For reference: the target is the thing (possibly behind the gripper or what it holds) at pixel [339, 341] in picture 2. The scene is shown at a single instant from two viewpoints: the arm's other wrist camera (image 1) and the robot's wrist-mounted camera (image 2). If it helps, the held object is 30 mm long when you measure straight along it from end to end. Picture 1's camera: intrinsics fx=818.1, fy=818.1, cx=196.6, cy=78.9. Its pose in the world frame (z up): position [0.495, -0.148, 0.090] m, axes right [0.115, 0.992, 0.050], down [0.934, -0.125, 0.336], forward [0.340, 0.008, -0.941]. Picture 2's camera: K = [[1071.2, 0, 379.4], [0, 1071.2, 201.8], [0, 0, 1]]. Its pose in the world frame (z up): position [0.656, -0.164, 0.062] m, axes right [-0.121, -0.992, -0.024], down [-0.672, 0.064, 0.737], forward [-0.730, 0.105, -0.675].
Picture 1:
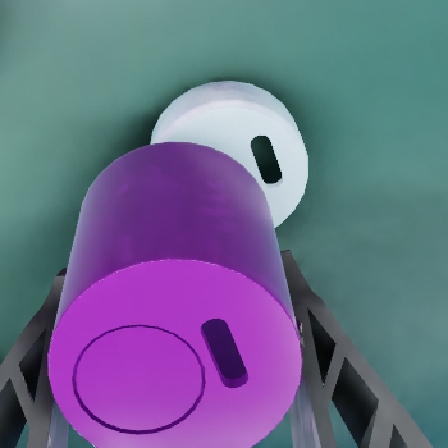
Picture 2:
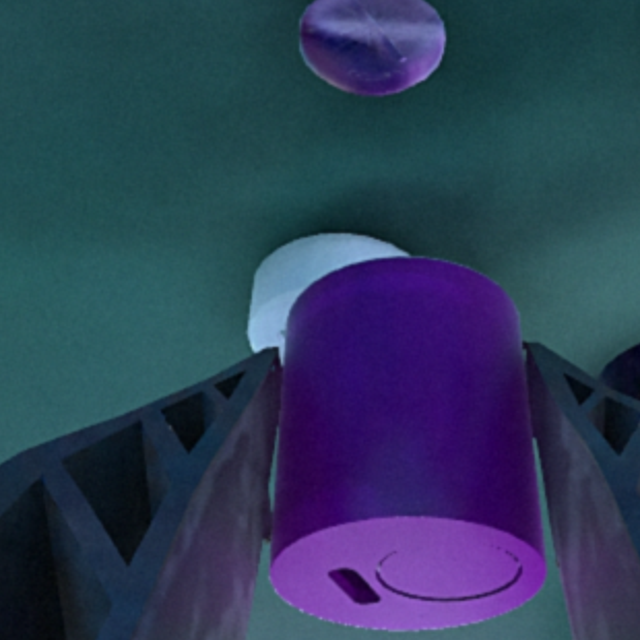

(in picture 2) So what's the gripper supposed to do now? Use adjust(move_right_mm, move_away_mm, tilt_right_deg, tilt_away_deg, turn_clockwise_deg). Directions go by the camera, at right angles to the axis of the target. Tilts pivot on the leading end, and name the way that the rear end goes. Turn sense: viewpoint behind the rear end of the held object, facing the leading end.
adjust(-7.6, 7.2, -1, 0, 0)

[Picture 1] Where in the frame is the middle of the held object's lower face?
[175, 229]

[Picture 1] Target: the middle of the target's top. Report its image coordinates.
[229, 174]

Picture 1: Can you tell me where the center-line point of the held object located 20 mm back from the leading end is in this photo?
[175, 313]

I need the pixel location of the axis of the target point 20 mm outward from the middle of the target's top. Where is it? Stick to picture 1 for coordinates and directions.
[243, 248]

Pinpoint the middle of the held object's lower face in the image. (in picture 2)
[403, 328]

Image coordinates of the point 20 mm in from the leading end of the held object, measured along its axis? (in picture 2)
[406, 485]

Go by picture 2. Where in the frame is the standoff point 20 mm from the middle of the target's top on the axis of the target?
[330, 489]

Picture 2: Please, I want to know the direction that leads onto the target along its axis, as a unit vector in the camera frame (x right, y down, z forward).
[0.02, -0.74, 0.68]

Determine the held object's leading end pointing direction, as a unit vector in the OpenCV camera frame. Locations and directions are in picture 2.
[0.00, -0.74, 0.67]

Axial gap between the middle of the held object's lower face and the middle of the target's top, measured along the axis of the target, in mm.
3 mm

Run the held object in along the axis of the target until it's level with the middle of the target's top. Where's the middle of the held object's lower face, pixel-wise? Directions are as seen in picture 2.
[403, 308]

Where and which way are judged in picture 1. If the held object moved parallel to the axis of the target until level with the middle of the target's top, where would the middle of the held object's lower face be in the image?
[175, 218]
